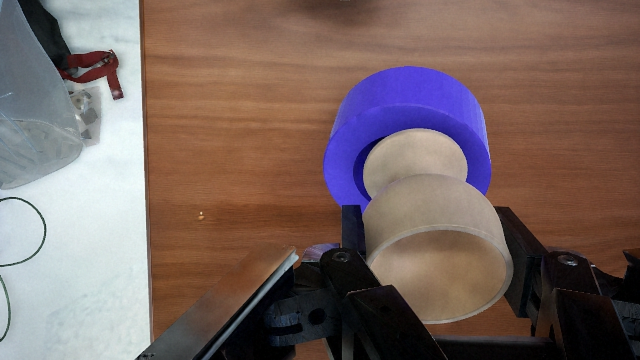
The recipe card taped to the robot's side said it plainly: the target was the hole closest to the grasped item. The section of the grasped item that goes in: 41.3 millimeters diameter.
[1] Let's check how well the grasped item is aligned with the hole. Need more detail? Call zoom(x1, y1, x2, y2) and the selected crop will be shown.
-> zoom(290, 60, 550, 320)
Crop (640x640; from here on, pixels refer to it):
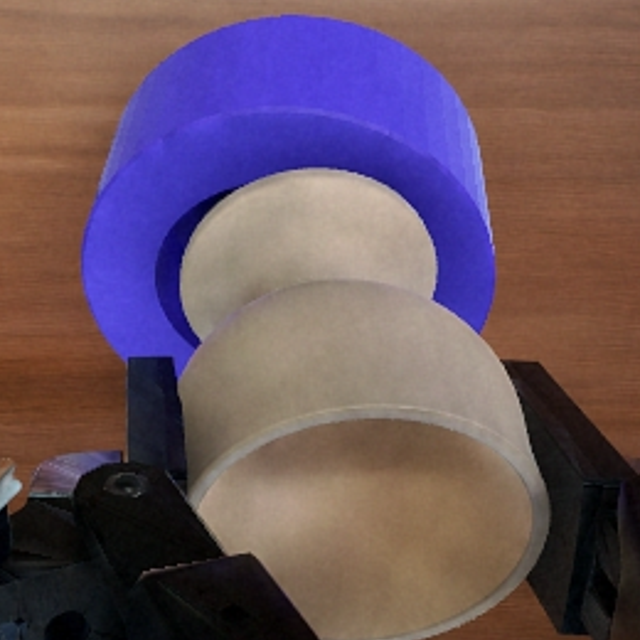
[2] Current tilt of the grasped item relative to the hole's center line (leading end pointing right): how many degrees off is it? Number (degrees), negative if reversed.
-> -9
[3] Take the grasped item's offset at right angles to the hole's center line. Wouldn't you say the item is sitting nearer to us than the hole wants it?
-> Yes
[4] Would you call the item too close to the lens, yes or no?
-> Yes
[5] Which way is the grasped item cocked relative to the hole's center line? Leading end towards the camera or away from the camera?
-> away
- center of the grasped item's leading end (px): (304, 271)
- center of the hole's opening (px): (279, 286)
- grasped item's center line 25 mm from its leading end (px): (324, 370)
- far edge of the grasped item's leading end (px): (296, 364)
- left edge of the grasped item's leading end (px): (179, 273)
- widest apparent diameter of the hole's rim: 256 px
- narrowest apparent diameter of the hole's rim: 196 px
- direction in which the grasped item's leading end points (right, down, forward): [0.04, -0.61, 0.79]
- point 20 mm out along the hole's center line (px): (272, 364)
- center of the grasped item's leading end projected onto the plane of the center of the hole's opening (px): (305, 255)
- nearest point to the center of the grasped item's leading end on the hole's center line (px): (278, 302)
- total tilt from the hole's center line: 9 degrees
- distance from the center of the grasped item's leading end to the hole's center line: 8.1 mm
